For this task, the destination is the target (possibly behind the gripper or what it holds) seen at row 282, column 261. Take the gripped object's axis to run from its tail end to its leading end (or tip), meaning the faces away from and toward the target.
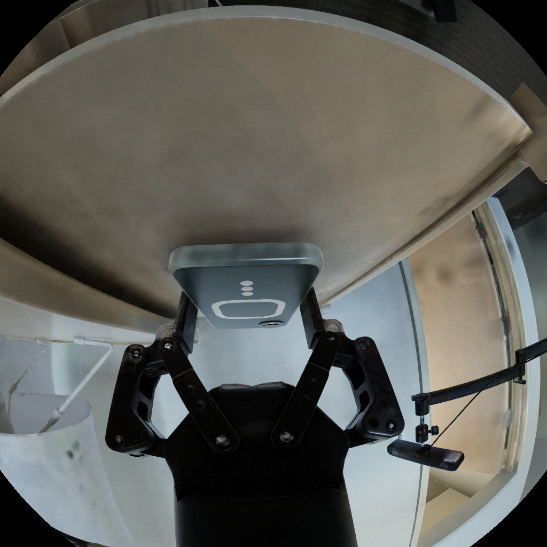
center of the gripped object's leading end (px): [248, 295]
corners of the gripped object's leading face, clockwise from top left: [165, 245], [326, 240], [285, 317], [214, 319]
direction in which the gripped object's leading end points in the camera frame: [-0.07, -0.91, 0.41]
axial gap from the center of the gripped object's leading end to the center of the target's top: 15 mm
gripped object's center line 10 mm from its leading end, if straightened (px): [249, 309]
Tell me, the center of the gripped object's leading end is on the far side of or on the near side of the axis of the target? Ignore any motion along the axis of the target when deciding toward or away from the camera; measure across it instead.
near side
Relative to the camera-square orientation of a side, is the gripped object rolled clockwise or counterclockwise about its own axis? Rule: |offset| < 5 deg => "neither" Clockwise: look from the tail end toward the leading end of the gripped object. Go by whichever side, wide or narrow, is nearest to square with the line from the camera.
neither
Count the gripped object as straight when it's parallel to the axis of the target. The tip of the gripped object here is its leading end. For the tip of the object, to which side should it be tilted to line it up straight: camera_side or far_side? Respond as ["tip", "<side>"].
["tip", "camera_side"]
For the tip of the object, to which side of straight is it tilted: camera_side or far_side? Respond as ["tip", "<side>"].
["tip", "far_side"]
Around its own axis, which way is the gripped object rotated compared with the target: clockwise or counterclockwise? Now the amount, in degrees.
0 deg
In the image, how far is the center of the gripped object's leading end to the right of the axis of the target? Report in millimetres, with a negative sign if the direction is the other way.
-11
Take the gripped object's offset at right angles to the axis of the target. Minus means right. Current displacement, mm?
11 mm
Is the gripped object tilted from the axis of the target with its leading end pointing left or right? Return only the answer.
right
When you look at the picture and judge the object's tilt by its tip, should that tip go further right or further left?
The tip should go further left.
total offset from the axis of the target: 24 mm
